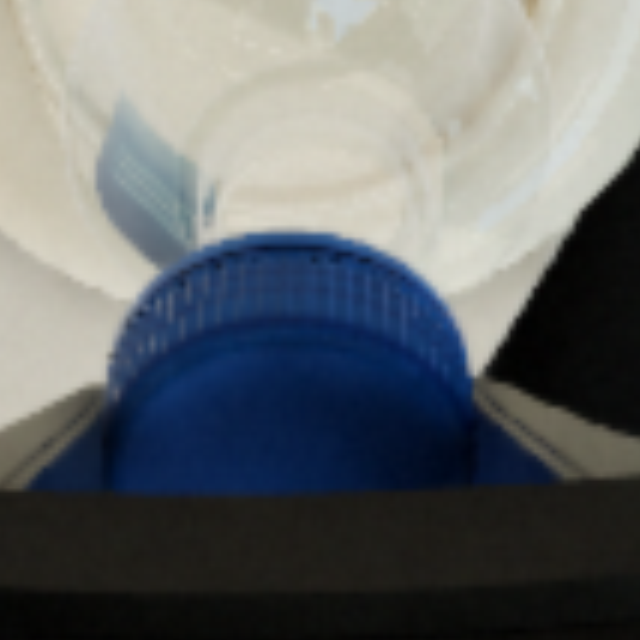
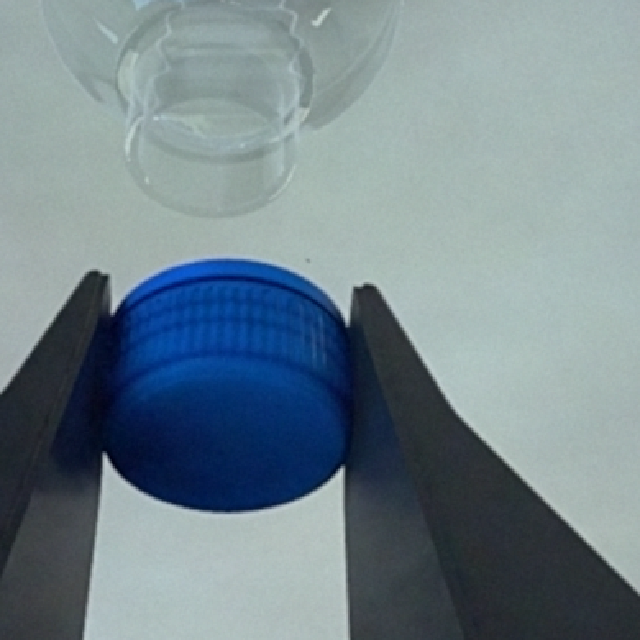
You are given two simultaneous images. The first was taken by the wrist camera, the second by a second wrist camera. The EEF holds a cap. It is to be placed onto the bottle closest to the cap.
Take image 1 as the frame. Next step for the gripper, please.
Swing the cap's back end 6° closer to the camera, pivoting on its leading end. Shift the cap 3.8 mm right and 1.1 mm farther from the camera. Then push it straight on.
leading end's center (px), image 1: [288, 378]
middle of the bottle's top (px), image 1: [318, 243]
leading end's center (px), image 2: [227, 347]
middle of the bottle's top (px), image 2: [210, 158]
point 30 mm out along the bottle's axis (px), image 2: [200, 313]
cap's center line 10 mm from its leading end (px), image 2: [227, 406]
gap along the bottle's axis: 34.7 mm
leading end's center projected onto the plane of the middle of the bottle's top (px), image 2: [235, 164]
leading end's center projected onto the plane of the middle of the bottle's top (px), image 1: [282, 236]
